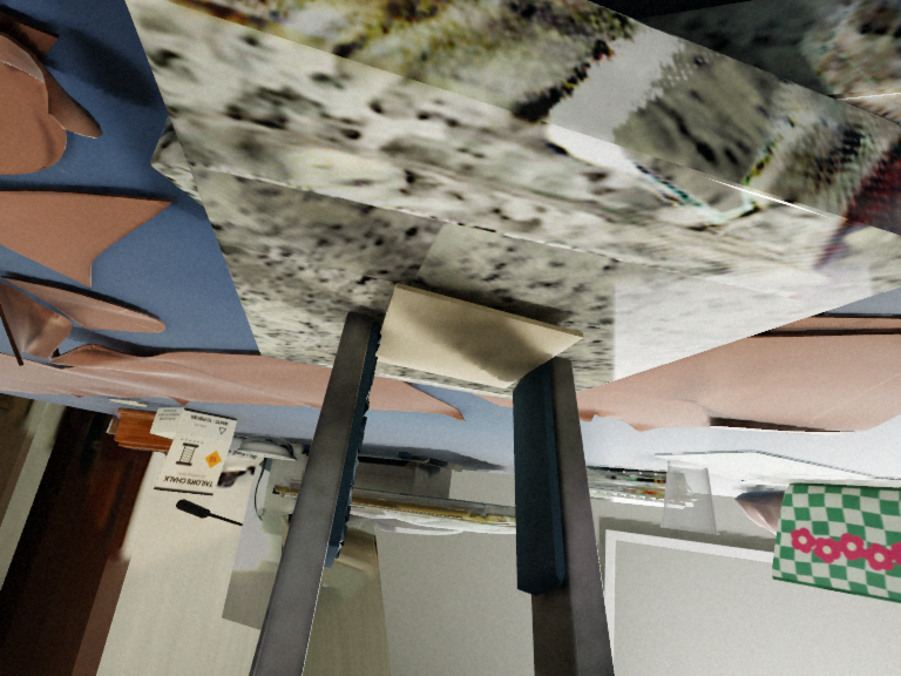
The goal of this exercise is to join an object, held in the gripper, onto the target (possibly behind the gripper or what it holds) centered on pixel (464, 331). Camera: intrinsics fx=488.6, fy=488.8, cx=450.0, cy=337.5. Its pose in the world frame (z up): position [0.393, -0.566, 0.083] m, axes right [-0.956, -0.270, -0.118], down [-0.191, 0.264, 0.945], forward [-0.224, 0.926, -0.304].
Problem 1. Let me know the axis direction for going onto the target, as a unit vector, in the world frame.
[0.00, 0.00, -1.00]

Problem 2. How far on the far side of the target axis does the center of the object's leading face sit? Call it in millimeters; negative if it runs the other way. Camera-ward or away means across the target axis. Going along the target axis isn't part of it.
-1

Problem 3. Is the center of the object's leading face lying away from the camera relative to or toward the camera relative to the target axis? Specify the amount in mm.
toward, 1 mm

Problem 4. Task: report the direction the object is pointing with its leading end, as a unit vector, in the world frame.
[-0.03, 0.05, -1.00]

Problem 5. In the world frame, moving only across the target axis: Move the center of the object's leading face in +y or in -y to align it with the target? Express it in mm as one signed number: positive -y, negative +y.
-1

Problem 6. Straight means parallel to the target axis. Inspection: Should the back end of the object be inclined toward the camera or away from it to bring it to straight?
The back end should be inclined 3° away from the camera.

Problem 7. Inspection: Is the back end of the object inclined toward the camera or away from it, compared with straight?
The back end is inclined 3° toward the camera.

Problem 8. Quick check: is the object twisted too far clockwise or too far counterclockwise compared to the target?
counterclockwise

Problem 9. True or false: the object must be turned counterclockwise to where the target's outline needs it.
False

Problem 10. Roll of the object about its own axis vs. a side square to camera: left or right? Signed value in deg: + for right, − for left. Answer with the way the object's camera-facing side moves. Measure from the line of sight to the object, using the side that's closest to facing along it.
+13
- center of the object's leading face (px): (463, 338)
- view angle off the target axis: 71°
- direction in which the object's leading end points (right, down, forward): [0.13, -0.93, 0.35]
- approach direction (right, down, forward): [0.12, -0.95, 0.30]
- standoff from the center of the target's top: 2 mm
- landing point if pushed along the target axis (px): (464, 330)
